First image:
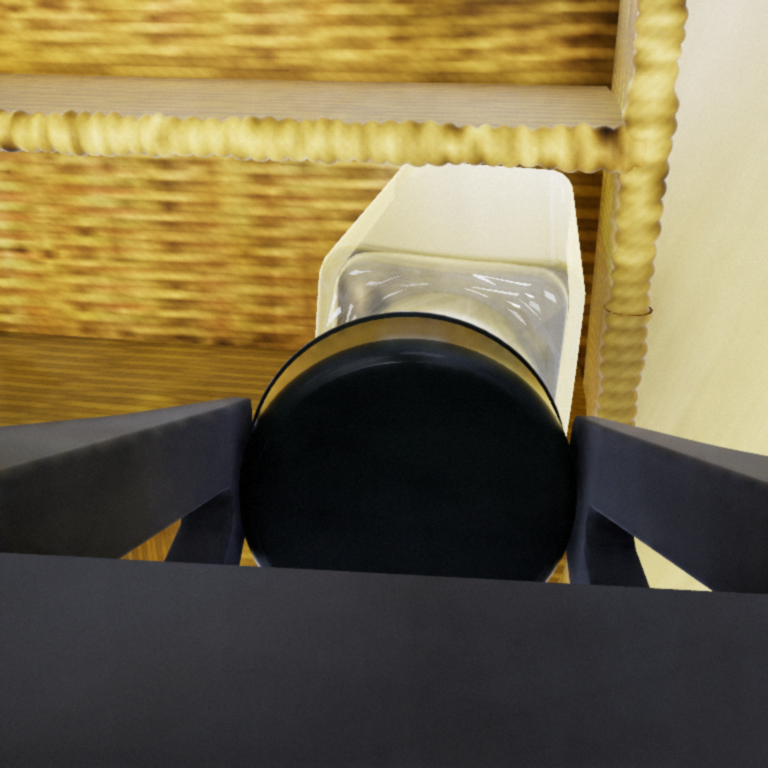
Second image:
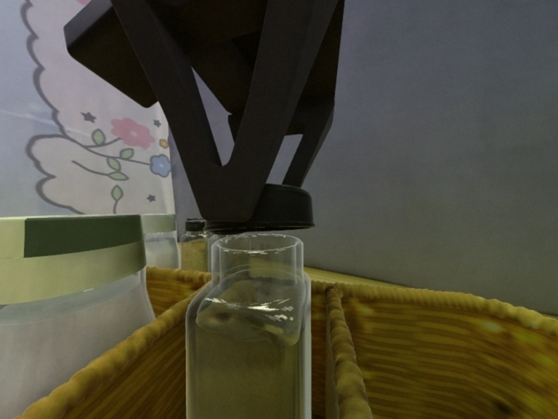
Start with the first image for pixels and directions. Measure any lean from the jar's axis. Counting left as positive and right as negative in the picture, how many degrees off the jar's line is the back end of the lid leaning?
-8°
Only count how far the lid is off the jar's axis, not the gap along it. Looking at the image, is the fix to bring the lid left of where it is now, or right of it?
The fix is to bring it right.
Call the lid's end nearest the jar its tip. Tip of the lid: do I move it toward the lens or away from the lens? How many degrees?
Toward the lens, 6°
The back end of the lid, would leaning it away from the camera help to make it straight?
Yes
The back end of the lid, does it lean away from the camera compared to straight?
No
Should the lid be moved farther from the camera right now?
No
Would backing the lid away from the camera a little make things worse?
Yes
